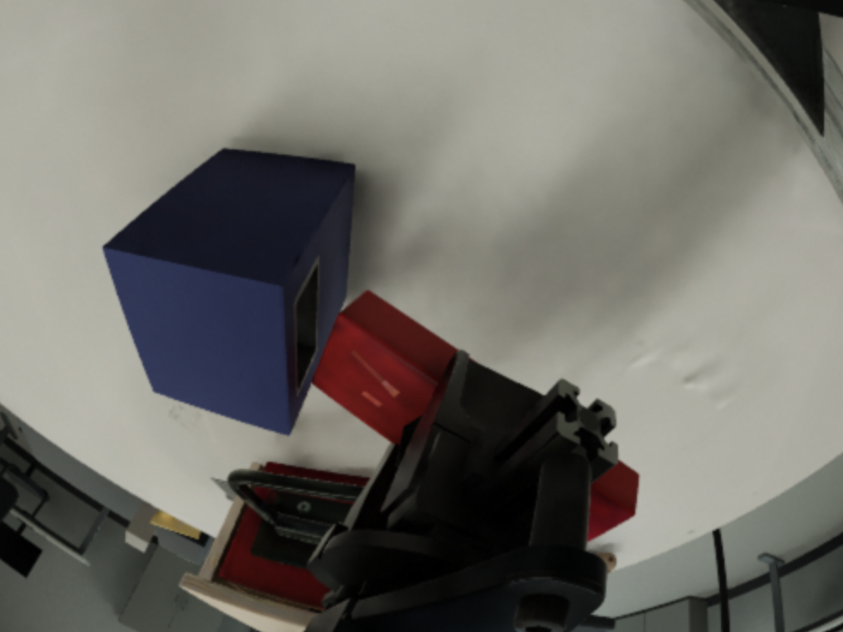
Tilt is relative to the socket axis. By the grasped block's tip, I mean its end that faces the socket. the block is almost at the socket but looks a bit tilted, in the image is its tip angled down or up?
its tip is angled up.

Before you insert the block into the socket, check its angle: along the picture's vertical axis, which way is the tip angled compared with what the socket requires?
Up

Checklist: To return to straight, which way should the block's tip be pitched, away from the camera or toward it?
The tip should be pitched 4° toward the camera.

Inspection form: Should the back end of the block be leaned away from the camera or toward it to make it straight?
The back end should be leaned 4° away from the camera.

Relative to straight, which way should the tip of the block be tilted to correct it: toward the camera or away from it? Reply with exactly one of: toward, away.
toward
